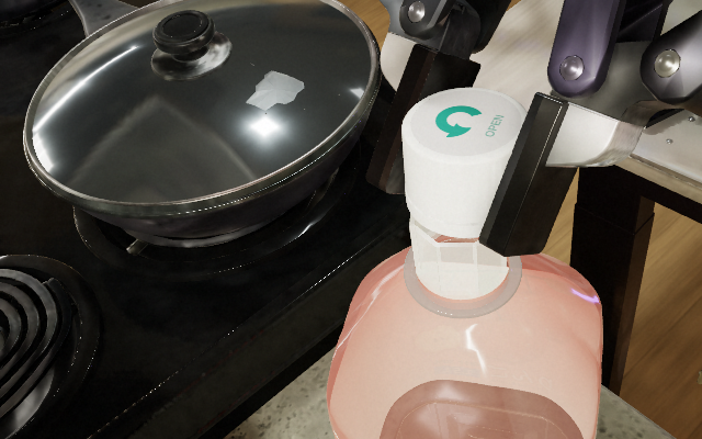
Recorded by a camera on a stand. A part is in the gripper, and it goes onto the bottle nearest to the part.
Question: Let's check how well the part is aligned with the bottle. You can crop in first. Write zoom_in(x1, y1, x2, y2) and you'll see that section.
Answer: zoom_in(370, 70, 600, 300)
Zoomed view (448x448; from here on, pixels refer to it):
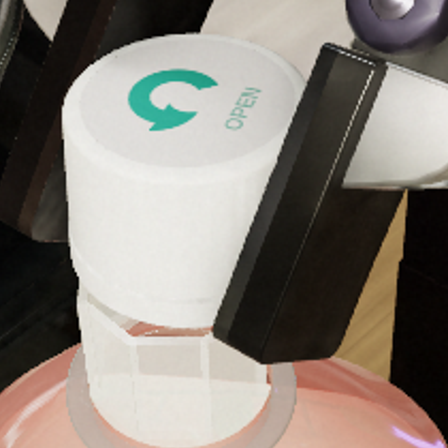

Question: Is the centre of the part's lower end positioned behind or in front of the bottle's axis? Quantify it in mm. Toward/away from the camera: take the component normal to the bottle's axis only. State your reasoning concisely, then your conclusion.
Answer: Bottom at [189, 243], bottle at [171, 274]
Gap along the axis ≈ 4.3 mm
Pushed straight on, it lands at [190, 266]
Its miss has a component of 7.2 px away from the viewer
Scale that way ≈ 5.47 px/mm
Offset = 7.2 / 5.47 = 1.3 mm
=> Behind, 1.3 mm

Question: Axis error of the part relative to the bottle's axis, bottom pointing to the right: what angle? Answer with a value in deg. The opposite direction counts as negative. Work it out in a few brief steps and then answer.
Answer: Bottom at [189, 243]
20 mm back along its center line: [187, 120]
If it were straight, that would be at [182, 127]
The difference has a component of 5.2 px to the right
At about 8.33 px/mm, that's 5.2 / 8.33 = 0.6 mm
Its top leans asin(0.6 / 20) = 2° that way, so its bottom points to the left
=> -2

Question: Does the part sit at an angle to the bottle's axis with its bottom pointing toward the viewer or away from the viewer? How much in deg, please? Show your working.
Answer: Bottom at [189, 243]
20 mm back along its center line: [187, 120]
If it were straight, that would be at [182, 127]
The difference has a component of 7.5 px away from the viewer
At about 5.43 px/mm, that's 7.5 / 5.43 = 1.4 mm
Its top leans asin(1.4 / 20) = 4° that way, so its bottom points toward the viewer
=> Toward, 4 deg
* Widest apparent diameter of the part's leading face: 240 px
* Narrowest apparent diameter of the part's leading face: 160 px
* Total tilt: 4 deg
